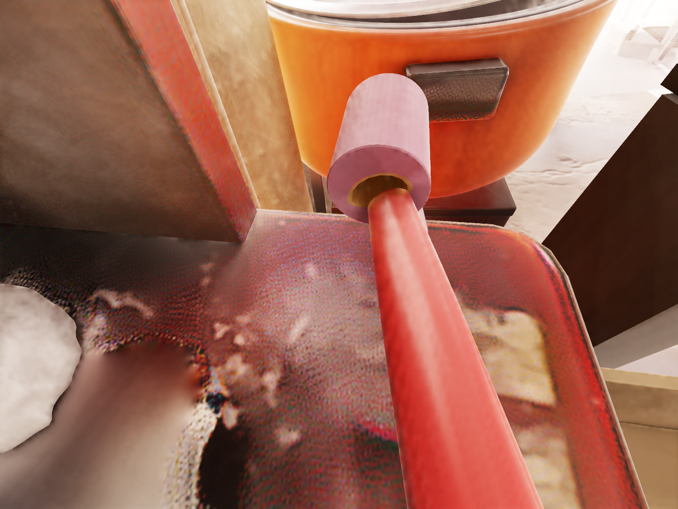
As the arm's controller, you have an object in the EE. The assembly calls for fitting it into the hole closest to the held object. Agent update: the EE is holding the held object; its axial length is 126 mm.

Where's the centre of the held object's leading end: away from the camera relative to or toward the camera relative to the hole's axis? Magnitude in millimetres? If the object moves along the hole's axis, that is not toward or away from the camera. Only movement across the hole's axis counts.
1.2 mm away

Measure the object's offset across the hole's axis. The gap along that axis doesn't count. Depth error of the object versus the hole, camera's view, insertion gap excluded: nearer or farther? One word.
farther

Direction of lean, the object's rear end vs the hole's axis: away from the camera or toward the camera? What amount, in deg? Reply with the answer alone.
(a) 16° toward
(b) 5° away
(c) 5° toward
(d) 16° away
a

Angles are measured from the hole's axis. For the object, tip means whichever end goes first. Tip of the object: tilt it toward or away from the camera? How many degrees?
Toward, 16°

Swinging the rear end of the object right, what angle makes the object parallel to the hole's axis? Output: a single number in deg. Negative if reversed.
-9

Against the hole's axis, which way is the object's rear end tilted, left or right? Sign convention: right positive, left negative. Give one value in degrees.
9

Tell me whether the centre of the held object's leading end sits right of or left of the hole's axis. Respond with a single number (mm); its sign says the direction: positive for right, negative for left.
3.5

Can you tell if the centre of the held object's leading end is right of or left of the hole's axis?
right
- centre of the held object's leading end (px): [387, 198]
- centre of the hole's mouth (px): [377, 191]
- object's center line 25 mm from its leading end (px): [399, 244]
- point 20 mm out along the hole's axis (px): [371, 238]
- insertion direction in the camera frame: [0.15, -0.81, 0.57]
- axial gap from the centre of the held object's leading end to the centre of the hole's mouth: 1.9 mm
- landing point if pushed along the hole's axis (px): [387, 194]
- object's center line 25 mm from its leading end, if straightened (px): [381, 261]
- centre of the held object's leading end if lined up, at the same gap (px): [376, 195]
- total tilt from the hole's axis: 18°
